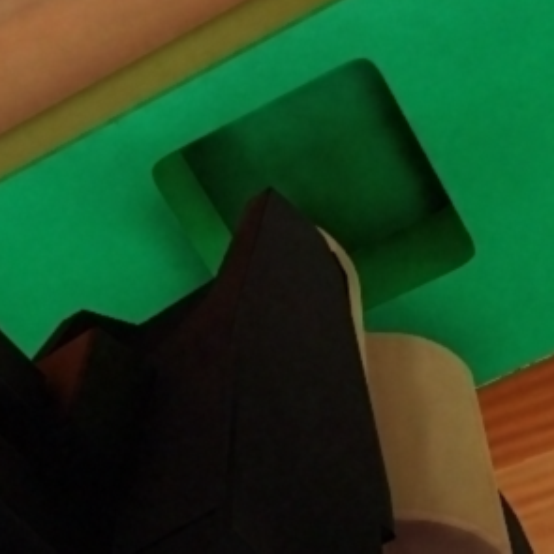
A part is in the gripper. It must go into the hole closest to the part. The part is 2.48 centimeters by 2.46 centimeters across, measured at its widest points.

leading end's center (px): (302, 366)
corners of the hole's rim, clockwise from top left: (143, 166), (371, 48), (481, 257), (265, 358)
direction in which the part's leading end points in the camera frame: [0.04, -0.45, 0.89]
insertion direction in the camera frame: [0.02, -0.39, 0.92]
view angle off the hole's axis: 24.0°
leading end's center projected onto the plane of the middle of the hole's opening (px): (301, 310)
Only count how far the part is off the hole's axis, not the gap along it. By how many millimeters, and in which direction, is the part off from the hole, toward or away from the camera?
12 mm away from the camera
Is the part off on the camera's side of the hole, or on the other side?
the other side
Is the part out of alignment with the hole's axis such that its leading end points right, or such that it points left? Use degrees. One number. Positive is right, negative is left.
1.4
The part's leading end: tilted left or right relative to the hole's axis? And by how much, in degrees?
1.4° right
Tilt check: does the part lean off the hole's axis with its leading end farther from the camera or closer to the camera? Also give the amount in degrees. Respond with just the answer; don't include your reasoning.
4.0° closer
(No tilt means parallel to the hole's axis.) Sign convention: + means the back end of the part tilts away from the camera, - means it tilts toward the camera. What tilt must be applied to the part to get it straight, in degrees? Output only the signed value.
-4.0
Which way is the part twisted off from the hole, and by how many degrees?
Counterclockwise, 14.3°
